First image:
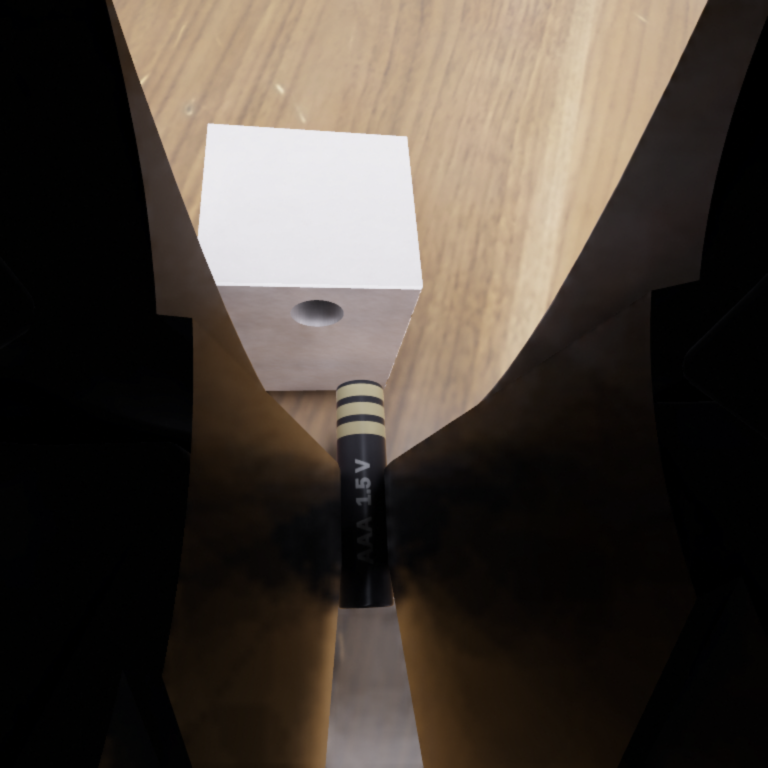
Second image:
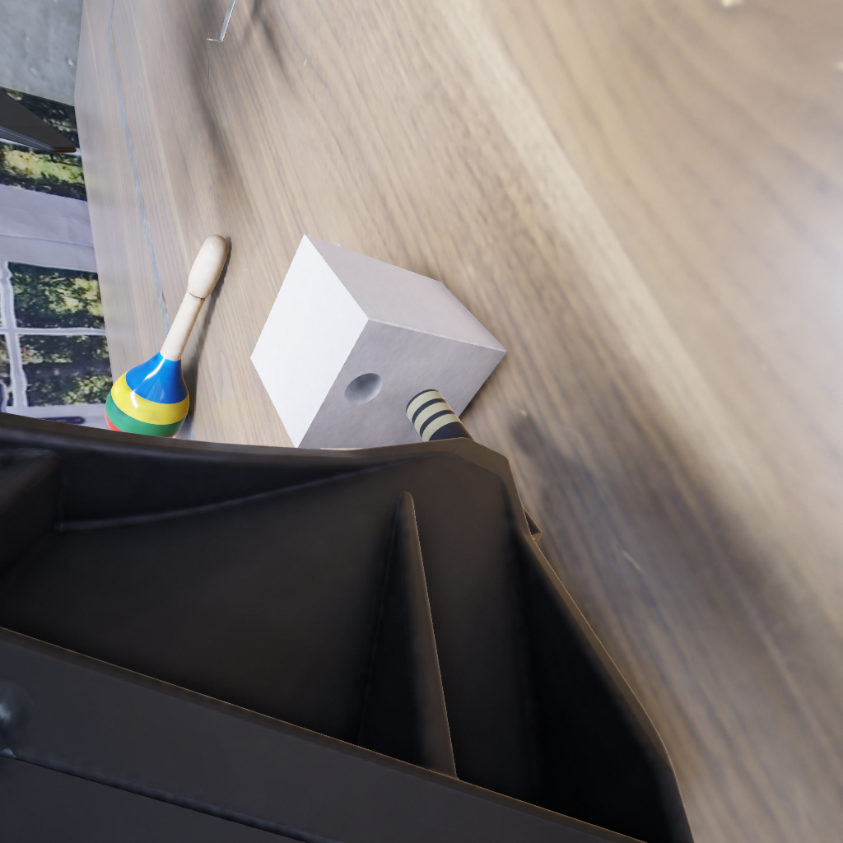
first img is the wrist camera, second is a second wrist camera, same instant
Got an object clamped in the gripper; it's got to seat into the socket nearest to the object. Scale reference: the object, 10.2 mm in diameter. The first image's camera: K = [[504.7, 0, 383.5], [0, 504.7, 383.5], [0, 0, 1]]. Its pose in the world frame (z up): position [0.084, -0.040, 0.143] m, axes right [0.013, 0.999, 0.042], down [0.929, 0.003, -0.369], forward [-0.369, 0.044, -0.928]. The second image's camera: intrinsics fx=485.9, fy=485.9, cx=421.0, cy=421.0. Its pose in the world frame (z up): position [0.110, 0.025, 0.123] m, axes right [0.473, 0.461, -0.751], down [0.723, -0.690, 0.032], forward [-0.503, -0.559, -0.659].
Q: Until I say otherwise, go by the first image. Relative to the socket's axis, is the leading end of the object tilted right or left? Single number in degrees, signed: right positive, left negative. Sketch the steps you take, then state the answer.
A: Leading end at (359, 384)
30 mm back along its center line: (363, 526)
If it were straight, that would be at (366, 526)
The difference has a component of 2.7 px left
At about 5.13 px/mm, that's 2.7 / 5.13 = 0.5 mm
Its back end leans asin(0.5 / 30) = 1° that way, so its leading end points right
Final answer: 1
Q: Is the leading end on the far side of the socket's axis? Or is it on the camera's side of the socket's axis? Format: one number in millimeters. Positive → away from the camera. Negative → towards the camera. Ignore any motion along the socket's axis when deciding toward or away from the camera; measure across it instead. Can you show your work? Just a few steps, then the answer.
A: The first image: leading end at (359, 384), socket at (317, 313)
The second image: leading end at (420, 400), socket at (363, 389)
Let g be the gap along the axis, d the offset away from the first image's camera, and s the offset to the right in the first image
s ≈ 8.6 mm
In the first image it looks 15.1 mm out along the axis: 0.87 g + 0.49 d - 0.02 s = 15.1
In the second image it looks 10.6 mm across the axis (right is positive): 0.66 d + 0.75 s = 10.6
Solving: g = 14.0 mm, d = 6.3 mm
Final answer: 6.3
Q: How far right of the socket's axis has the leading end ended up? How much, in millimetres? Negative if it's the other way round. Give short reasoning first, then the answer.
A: Leading end at (359, 384), socket at (317, 313)
Gap along the axis ≈ 14.0 mm
Pushed straight in, it lands at (356, 326)
Its miss has a component of 38.9 px right
Scale that way ≈ 4.54 px/mm
Offset = 38.9 / 4.54 = 8.6 mm
Final answer: 8.6
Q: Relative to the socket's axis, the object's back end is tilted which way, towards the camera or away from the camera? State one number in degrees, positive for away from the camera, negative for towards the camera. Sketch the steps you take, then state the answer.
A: Leading end at (359, 384)
30 mm back along its center line: (363, 526)
If it were straight, that would be at (366, 526)
The difference has a component of 0.4 px towards the camera
At about 0.59 px/mm, that's 0.4 / 0.59 = 0.7 mm
Its back end leans asin(0.7 / 30) = 1° that way, so its leading end points away from the camera
Final answer: -1
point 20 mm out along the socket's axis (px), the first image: (318, 401)
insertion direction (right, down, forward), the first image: [-0.06, -0.93, 0.37]
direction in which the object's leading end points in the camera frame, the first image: [-0.05, -0.92, 0.39]
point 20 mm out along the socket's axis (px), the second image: (398, 441)
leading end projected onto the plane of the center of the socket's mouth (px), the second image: (395, 366)
